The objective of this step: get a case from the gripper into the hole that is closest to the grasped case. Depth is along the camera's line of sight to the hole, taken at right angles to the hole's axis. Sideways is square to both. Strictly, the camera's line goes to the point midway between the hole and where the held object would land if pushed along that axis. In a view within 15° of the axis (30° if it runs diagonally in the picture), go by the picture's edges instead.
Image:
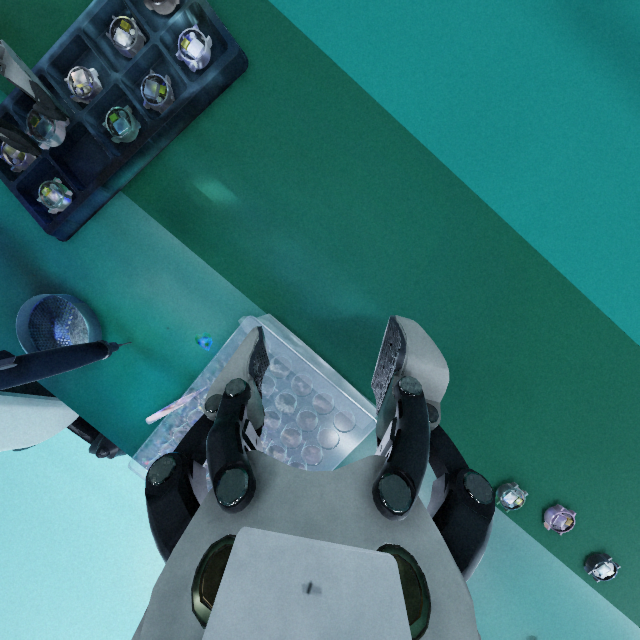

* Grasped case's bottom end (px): [52, 131]
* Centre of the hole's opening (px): [80, 156]
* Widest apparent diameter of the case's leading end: 34 px
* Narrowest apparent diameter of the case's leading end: 28 px
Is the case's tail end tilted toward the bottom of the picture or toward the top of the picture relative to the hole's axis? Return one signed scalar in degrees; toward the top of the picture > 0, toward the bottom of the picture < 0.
0
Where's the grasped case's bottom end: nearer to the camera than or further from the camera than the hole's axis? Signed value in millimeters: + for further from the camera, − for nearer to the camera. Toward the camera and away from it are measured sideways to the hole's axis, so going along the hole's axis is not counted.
13
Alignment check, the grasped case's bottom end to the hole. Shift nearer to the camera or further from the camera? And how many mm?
13 mm nearer
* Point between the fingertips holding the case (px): [55, 133]
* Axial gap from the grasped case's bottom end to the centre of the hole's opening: 21 mm
